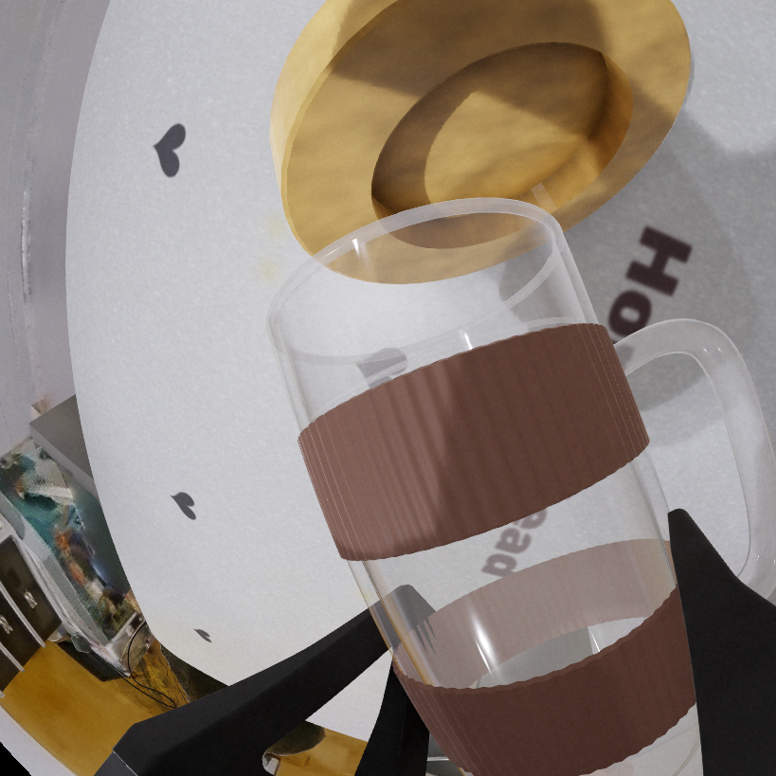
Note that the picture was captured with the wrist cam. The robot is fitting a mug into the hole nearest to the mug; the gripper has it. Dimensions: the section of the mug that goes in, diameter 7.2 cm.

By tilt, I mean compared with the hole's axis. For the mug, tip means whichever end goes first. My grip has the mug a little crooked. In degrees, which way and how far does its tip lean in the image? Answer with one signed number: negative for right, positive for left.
-3°

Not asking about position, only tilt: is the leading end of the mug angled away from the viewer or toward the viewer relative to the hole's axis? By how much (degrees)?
1° toward

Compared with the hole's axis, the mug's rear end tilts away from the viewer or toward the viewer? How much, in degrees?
1° away

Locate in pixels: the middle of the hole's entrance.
(512,163)

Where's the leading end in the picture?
(419,295)

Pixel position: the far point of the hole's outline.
(527,226)

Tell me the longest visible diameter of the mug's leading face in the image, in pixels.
311

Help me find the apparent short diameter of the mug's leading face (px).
133

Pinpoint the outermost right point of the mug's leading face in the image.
(561,233)

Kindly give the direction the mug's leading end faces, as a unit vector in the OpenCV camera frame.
[-0.35, -0.89, 0.28]

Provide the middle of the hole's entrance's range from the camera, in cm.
11.3 cm

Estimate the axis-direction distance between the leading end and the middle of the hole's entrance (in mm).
21

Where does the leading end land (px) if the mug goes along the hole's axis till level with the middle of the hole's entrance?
(390,225)
